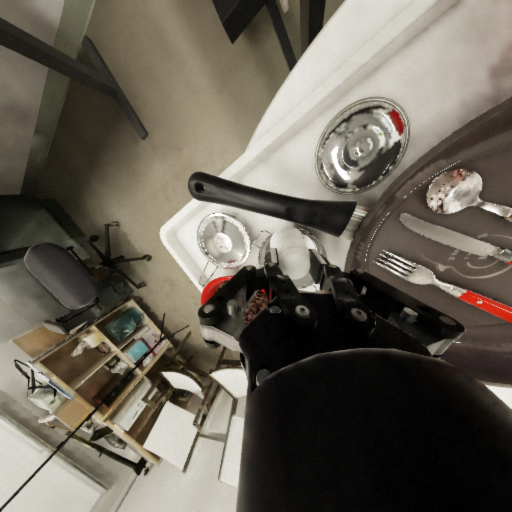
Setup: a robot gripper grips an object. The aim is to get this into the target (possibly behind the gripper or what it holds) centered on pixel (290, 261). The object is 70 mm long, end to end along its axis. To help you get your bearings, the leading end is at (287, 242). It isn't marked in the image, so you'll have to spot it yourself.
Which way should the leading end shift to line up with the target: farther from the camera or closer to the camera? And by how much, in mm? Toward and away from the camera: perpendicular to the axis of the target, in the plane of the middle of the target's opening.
farther, 30 mm
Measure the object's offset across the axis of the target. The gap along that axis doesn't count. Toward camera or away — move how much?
30 mm away from the camera.
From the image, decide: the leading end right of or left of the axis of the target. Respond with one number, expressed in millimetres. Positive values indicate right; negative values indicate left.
-11
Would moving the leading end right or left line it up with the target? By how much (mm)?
right, 11 mm
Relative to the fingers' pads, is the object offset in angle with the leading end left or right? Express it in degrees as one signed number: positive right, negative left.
1
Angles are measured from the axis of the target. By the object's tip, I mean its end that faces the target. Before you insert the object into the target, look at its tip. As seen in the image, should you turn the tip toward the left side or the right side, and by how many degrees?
The right side, 13 degrees
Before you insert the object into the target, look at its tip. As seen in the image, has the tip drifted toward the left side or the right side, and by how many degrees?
The left side, 13 degrees
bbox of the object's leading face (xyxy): [270, 226, 304, 257]
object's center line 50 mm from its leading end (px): (292, 259)
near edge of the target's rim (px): (298, 230)
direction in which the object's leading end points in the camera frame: [0.07, -0.43, 0.90]
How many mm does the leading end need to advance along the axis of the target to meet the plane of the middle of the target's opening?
Hard to tell at this size: about 0 to 17 mm. A closer look would help.
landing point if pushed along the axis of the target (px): (287, 241)
